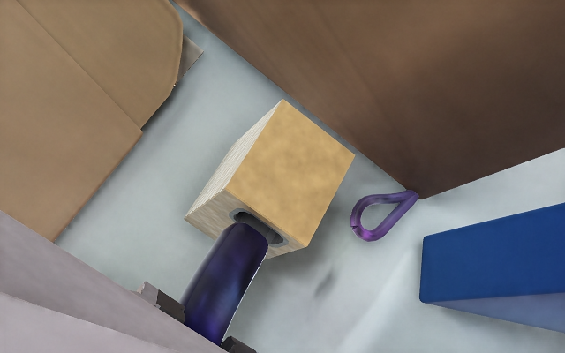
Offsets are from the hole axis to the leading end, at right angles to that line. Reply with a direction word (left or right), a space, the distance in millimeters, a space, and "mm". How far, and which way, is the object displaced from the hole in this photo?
left 1.8 mm
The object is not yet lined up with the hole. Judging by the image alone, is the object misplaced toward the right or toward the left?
Toward the left
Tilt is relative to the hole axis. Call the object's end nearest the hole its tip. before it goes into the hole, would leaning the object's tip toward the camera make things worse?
no
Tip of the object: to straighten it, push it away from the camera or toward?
Toward
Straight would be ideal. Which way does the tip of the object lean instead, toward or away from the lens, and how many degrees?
Away from the lens, 4°
